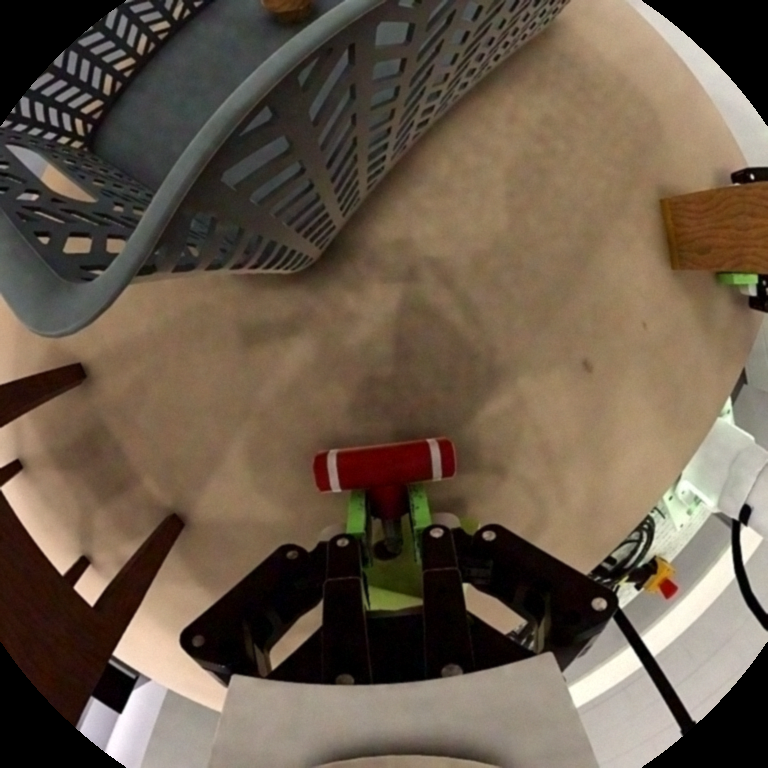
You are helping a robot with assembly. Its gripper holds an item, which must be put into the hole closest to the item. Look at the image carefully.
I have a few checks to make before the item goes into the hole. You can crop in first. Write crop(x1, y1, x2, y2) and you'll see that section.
crop(350, 490, 450, 590)
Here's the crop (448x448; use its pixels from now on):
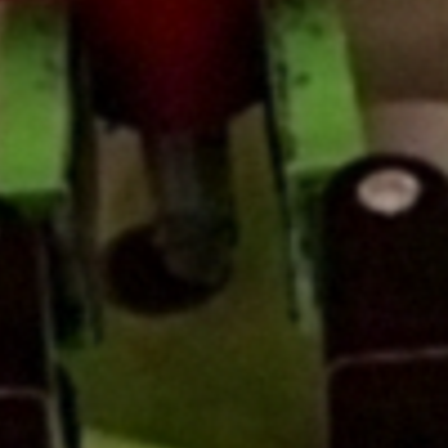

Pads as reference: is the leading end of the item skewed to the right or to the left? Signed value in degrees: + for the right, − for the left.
0

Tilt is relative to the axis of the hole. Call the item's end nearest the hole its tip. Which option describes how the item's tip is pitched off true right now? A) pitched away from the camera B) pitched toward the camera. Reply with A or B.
B

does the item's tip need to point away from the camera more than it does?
yes

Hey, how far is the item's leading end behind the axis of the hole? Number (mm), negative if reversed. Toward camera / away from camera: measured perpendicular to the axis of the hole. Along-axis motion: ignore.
-4.6

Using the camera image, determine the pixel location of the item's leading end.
(200, 271)

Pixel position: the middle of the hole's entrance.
(162, 266)

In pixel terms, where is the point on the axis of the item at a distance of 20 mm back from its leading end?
(182, 120)

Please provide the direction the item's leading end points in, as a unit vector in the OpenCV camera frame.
[0.11, 0.99, 0.04]

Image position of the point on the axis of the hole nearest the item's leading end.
(159, 249)

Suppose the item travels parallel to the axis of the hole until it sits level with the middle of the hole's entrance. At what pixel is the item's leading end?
(202, 288)
